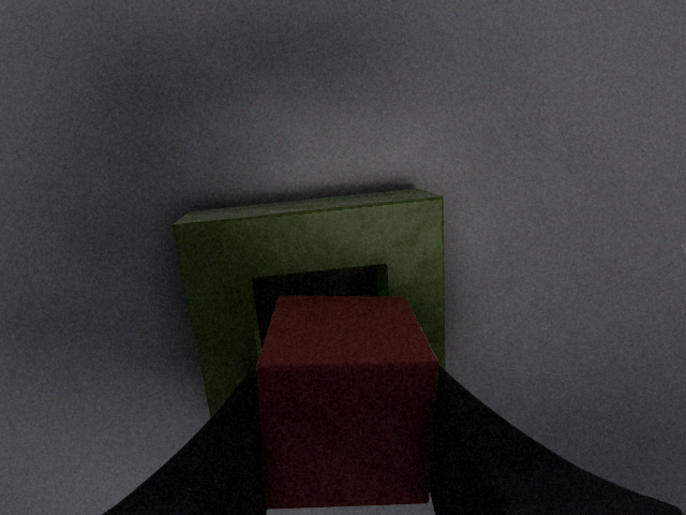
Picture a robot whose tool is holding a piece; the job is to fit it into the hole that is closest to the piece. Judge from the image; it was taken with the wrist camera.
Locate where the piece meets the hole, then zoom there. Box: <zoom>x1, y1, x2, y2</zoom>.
<zoom>180, 190, 450, 460</zoom>
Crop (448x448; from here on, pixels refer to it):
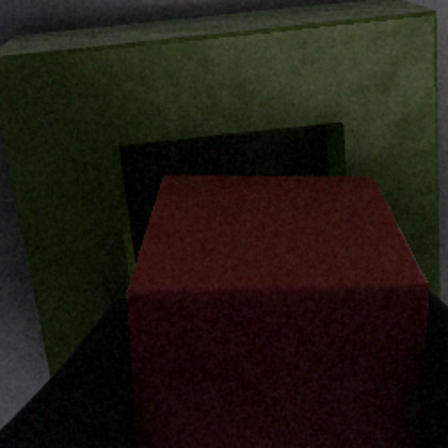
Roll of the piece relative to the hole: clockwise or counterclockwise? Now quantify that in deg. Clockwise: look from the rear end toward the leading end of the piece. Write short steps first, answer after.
Across its leading end, its midline runs from (166, 271) to (370, 268)
Matched to the hole, that would run from (167, 279) to (370, 260)
So it's rolled about 5° clockwise
So: Clockwise, 5°
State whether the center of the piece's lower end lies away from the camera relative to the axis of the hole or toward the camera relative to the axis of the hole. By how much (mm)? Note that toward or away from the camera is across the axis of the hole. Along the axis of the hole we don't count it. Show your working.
Leading end at (269, 270), hole at (239, 239)
Gap along the axis ≈ 5.1 mm
Pushed straight in, it lands at (265, 258)
Its miss has a component of 25.5 px away from the camera
Scale that way ≈ 4.46 px/mm
Offset = 25.5 / 4.46 = 5.7 mm
So: Away, 5.7 mm
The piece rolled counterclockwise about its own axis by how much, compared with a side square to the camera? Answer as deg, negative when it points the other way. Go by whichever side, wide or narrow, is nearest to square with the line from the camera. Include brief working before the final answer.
Across its leading end, its midline runs from (166, 271) to (370, 268)
Square to the camera, that would run from (166, 278) to (370, 262)
So it's rolled about 4° clockwise
So: -4
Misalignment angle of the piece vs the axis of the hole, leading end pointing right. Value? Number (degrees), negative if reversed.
7
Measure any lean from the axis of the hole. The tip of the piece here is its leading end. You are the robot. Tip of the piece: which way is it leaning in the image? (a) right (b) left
a
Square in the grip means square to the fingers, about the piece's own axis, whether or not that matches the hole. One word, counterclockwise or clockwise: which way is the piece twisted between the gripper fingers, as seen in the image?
clockwise
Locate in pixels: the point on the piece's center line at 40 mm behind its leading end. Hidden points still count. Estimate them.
(279, 411)
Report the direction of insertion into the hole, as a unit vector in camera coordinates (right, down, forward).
[-0.16, -0.26, 0.95]
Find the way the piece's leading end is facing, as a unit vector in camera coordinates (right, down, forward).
[-0.04, -0.27, 0.96]
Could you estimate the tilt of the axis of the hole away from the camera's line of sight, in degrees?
27°
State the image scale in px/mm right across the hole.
5.0
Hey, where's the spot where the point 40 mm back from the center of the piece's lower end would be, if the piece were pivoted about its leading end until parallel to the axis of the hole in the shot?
(314, 407)
